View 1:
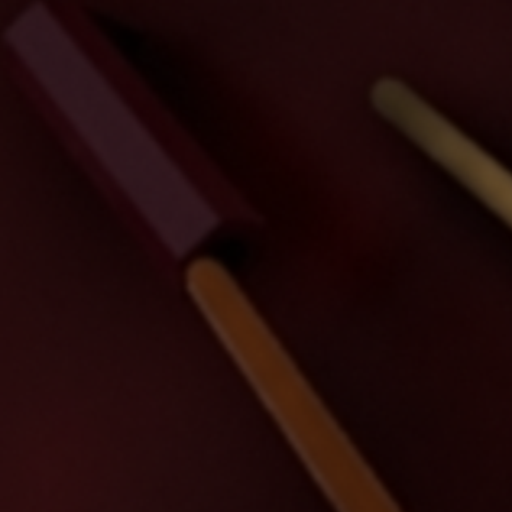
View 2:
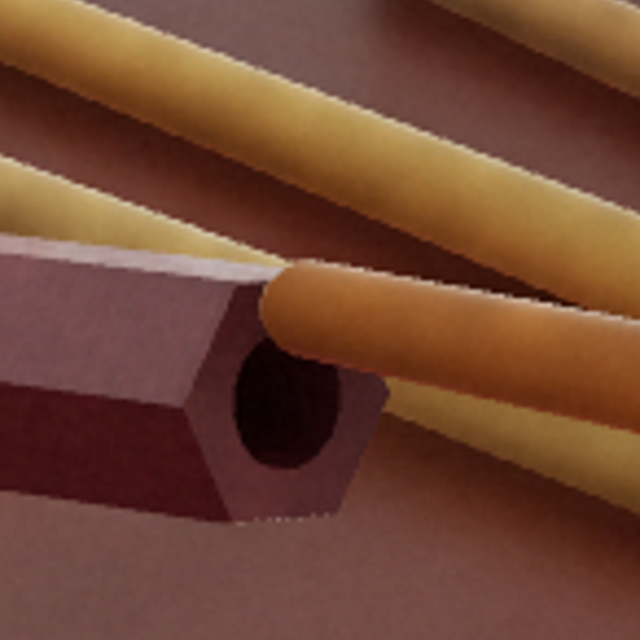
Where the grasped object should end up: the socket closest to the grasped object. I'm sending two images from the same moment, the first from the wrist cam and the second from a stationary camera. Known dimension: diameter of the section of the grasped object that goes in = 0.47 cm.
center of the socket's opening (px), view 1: [222, 259]
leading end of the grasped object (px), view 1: [199, 268]
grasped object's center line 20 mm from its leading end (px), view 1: [289, 397]
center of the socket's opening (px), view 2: [287, 399]
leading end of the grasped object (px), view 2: [286, 304]
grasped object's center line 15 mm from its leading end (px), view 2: [499, 348]
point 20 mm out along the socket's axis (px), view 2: [594, 441]
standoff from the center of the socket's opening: 2.1 mm
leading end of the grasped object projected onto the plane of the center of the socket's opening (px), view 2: [254, 300]
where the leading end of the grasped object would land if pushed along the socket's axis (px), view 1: [190, 256]
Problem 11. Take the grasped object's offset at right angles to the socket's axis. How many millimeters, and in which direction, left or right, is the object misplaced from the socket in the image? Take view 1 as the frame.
2.6 mm, left
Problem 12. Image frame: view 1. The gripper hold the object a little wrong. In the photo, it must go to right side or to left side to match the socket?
Right side
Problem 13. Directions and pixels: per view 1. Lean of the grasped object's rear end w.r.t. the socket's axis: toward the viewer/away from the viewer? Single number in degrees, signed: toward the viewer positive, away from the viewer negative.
-2.9
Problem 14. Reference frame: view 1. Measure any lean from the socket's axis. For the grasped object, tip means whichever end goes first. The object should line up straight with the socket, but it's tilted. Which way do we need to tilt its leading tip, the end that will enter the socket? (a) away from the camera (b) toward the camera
a
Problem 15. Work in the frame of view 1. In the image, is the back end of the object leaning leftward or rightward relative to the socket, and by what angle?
Leftward, 3.3°
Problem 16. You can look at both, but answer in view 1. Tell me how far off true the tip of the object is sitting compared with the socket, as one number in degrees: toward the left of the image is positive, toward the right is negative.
-3.3°
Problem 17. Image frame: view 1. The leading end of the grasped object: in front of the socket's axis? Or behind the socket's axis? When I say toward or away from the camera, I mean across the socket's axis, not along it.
in front
